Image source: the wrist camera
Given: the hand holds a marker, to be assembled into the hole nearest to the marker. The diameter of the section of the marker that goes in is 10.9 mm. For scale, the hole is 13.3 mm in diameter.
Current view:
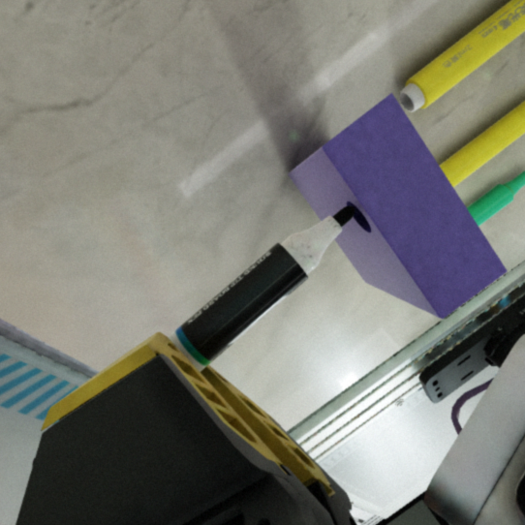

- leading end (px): [353, 207]
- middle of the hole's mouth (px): [358, 217]
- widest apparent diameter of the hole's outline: 39 px
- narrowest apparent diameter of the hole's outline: 9 px
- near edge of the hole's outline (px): [362, 214]
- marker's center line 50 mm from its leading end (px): [237, 308]
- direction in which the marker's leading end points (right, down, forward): [0.76, -0.65, -0.03]
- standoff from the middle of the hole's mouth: 1.0 mm
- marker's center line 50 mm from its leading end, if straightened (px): [231, 300]

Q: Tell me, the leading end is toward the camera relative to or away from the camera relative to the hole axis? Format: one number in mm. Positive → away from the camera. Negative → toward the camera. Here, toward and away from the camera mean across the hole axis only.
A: -6.8

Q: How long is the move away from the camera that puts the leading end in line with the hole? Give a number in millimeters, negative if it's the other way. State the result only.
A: 6.8

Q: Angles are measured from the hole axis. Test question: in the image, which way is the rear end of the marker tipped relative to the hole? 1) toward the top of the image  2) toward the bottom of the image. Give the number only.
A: 2

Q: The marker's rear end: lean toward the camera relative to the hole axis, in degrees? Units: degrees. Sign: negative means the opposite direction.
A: 1

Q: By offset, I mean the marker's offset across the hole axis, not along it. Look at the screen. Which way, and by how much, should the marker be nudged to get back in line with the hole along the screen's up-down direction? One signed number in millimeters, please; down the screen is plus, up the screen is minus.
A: +3.5 mm

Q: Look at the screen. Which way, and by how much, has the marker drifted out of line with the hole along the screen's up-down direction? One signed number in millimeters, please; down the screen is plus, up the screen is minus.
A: -3.5 mm
